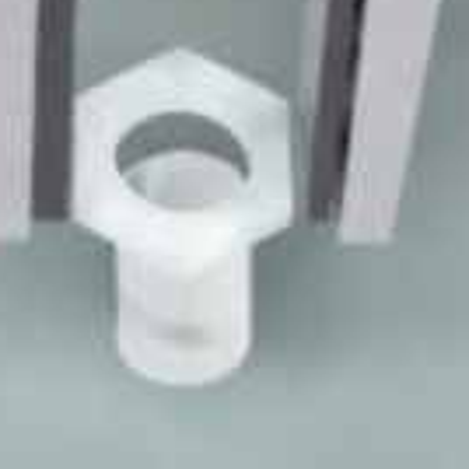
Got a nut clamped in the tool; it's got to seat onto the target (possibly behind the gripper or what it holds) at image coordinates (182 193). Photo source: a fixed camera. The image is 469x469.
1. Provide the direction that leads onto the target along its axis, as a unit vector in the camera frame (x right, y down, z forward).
[0.01, 0.68, 0.73]
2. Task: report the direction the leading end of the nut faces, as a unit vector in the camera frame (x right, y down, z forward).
[-0.07, 0.46, 0.88]
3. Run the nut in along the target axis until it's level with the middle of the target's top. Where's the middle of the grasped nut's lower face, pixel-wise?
(181, 199)
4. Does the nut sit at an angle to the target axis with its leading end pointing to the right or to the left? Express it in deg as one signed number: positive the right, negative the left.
-5
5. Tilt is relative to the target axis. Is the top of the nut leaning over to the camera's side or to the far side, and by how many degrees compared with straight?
To the camera's side, 15 degrees.
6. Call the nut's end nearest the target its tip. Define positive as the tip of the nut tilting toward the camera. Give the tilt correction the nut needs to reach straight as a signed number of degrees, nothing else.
15
